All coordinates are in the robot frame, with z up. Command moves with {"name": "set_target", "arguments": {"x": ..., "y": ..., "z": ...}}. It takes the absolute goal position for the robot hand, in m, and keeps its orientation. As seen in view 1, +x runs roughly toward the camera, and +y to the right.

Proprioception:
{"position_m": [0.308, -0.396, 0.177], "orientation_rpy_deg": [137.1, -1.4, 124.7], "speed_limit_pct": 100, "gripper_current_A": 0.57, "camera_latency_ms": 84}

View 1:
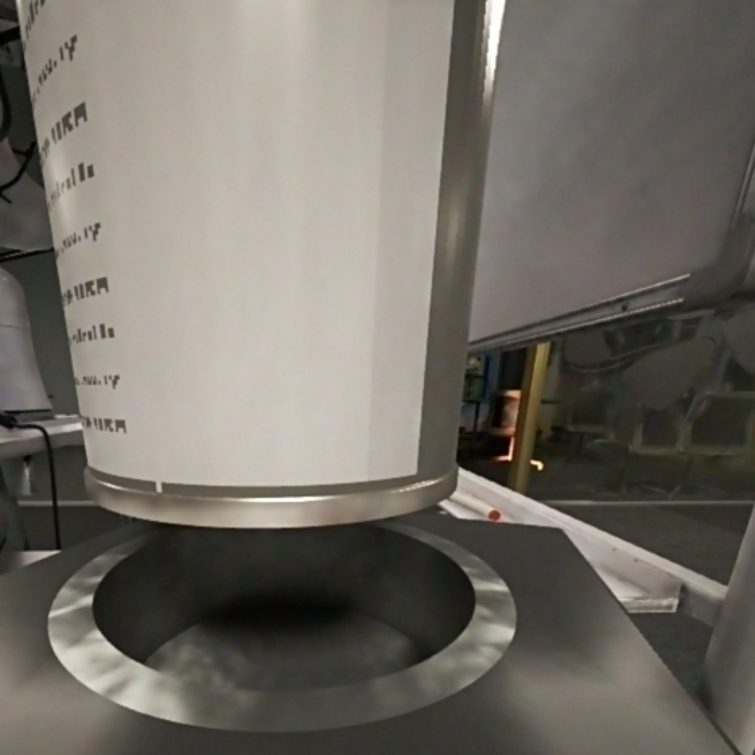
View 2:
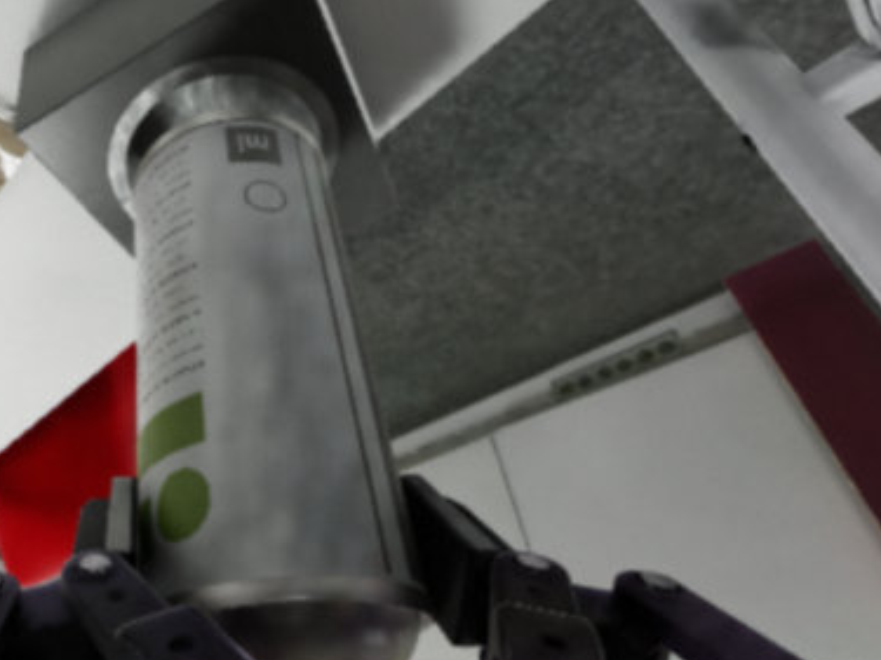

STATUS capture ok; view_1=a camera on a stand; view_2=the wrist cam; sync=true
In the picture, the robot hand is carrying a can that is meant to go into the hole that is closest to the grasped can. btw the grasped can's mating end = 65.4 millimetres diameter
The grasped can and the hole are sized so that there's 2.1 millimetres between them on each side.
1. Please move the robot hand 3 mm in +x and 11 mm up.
{"name": "set_target", "arguments": {"x": 0.311, "y": -0.396, "z": 0.188}}

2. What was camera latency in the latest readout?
84 ms
